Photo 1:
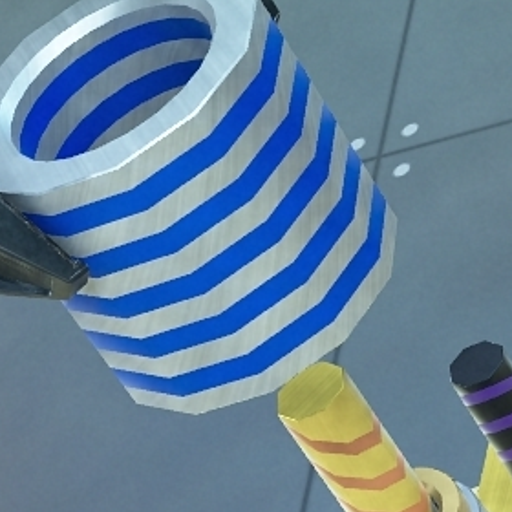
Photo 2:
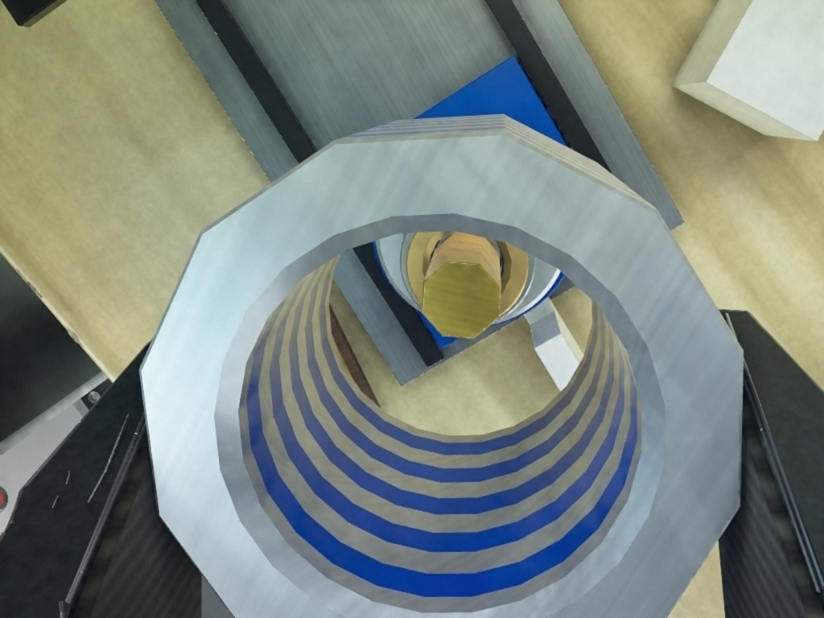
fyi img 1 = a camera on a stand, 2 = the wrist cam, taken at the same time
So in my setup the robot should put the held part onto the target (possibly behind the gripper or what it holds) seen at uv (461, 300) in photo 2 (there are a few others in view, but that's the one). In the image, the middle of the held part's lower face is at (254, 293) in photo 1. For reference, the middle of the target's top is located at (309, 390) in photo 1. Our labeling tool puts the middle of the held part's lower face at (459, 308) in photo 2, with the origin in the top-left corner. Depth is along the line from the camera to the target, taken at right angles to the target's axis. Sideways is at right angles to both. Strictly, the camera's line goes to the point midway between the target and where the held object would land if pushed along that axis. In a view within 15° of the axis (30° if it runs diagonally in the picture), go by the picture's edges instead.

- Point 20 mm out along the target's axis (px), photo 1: (248, 301)
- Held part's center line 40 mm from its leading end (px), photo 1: (119, 94)
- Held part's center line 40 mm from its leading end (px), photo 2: (438, 420)
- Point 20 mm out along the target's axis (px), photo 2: (456, 333)
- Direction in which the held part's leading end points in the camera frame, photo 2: [0.09, -0.23, 0.97]
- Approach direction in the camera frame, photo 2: [0.08, -0.21, 0.97]
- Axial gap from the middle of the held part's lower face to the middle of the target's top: 23.0 mm
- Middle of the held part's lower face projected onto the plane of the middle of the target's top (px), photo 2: (464, 274)
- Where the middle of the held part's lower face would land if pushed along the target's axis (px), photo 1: (325, 396)
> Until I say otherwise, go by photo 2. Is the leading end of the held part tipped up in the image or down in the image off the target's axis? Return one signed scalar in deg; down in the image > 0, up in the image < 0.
-1
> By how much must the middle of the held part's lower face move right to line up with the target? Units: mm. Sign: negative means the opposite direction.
-0.5
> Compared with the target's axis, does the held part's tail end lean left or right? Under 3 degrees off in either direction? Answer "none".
none
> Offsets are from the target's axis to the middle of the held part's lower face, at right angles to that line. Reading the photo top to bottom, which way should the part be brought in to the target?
Toward the bottom
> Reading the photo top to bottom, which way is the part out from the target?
Toward the top
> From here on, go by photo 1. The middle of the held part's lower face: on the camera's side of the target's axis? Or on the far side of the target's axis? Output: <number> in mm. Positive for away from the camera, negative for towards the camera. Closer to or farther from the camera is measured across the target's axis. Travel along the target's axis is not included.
-3.6
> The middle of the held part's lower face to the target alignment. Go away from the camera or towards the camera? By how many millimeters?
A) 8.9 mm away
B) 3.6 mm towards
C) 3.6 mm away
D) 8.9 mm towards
C
